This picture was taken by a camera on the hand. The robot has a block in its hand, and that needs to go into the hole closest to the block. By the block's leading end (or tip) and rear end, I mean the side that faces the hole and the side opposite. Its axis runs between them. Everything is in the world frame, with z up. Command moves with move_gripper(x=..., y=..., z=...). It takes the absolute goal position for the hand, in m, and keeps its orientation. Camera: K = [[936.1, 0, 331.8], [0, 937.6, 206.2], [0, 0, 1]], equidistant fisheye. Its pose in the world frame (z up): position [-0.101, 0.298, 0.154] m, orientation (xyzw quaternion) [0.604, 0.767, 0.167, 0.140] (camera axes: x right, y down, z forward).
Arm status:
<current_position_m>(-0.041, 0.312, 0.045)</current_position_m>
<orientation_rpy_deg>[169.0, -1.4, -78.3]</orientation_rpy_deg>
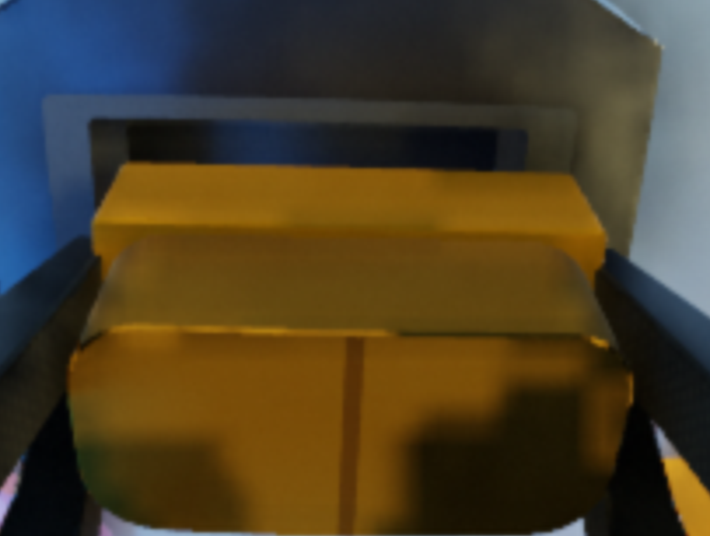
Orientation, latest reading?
[169.0, -1.4, -78.3]

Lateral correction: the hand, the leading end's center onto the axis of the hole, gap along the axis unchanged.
move_gripper(x=-0.043, y=0.306, z=0.045)
